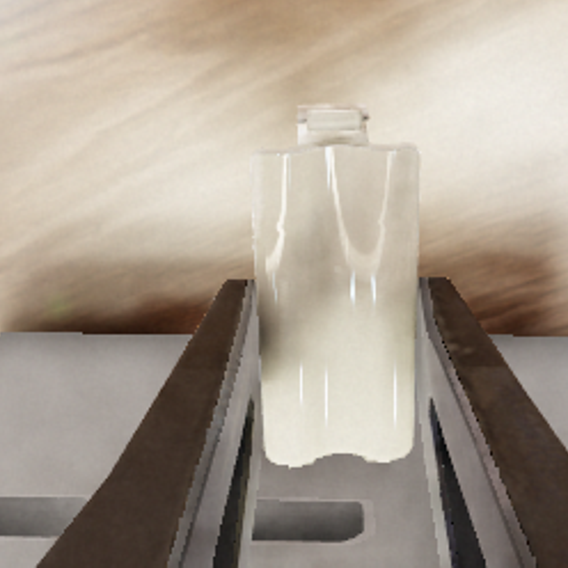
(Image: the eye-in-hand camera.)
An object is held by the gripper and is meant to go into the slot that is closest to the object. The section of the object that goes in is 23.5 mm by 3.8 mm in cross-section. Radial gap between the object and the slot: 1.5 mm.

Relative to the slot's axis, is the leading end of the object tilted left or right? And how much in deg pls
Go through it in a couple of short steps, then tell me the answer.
Leading end at (339, 460)
50 mm back along its center line: (335, 186)
If it were straight, that would be at (336, 190)
The difference has a component of 0.6 px left
At about 7.16 px/mm, that's 0.6 / 7.16 = 0.1 mm
Its rear end leans asin(0.1 / 50) = 0° that way
Answer: 0°

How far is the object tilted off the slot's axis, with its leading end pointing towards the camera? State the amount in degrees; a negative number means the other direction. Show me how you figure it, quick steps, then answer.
If it were straight, the object would be seen about 36° from end-on
It's seen about 37° from end-on
Its rear end leans 37 - 36 = 1° farther from the camera, so its leading end points closer to the camera
Answer: +1

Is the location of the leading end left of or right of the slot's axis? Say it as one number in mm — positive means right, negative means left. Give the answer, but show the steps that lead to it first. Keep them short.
Leading end at (339, 460), slot at (291, 520)
Gap along the axis ≈ 24.2 mm
Pushed straight in, it lands at (340, 565)
Its miss has a component of 47.2 px right
Scale that way ≈ 5.64 px/mm
Offset = 47.2 / 5.64 = 8.4 mm
Answer: +8.4

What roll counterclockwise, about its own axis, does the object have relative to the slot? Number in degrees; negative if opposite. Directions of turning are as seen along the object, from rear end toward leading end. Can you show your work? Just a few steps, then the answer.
Across its leading end, its midline runs from (288, 462) to (389, 457)
Matched to the slot, that would run from (288, 459) to (389, 460)
So it's rolled about 4° counterclockwise
Answer: +4

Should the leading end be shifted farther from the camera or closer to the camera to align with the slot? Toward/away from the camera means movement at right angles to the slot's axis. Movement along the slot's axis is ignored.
farther

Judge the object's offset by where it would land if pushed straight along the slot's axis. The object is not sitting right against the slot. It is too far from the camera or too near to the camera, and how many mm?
Too near to the camera, by 7.2 mm.

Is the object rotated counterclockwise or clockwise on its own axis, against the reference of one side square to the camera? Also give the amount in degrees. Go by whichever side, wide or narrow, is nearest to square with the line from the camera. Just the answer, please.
4° counterclockwise

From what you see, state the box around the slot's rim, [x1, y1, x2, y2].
[218, 499, 364, 542]

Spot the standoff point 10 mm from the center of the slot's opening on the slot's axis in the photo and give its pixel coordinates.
(290, 480)

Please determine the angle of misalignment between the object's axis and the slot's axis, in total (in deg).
1

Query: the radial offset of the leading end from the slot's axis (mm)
11.0
